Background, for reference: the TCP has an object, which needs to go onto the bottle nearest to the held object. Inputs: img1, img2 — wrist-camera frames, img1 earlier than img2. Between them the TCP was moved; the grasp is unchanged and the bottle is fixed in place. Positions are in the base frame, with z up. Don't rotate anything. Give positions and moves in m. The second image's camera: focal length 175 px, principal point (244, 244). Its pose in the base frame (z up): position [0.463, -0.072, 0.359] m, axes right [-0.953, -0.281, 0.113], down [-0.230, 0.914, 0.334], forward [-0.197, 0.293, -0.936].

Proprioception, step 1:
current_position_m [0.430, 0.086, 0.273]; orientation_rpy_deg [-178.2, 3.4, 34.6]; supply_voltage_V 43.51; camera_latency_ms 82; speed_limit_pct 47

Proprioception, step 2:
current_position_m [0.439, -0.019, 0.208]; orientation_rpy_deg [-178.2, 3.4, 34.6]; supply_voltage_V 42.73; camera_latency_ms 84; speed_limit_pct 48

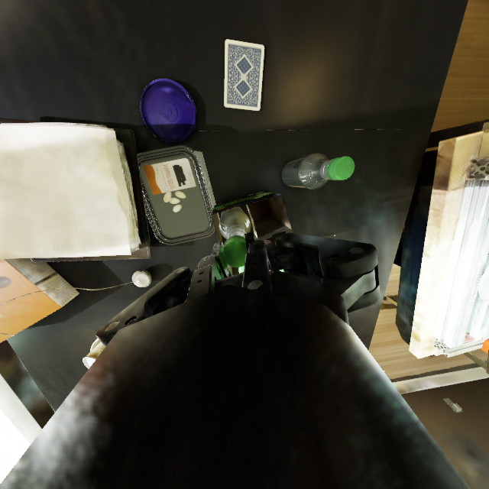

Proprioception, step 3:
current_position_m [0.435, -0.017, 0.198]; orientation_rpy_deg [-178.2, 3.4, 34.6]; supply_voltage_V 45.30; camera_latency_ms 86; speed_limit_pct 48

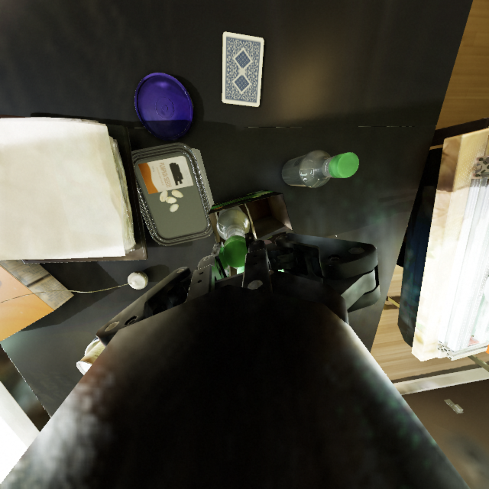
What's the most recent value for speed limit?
48%
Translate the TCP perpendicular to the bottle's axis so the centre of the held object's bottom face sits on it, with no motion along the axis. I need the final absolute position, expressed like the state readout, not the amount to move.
[0.432, -0.013, 0.198]
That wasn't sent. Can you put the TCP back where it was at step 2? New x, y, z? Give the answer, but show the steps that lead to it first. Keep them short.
Now at [0.435, -0.017, 0.198]
Move by [0.004, -0.002, 0.010]
x: 0.435 + 0.004 = 0.439
y: -0.017 - 0.002 = -0.019
z: 0.198 + 0.010 = 0.208
=> [0.439, -0.019, 0.208]
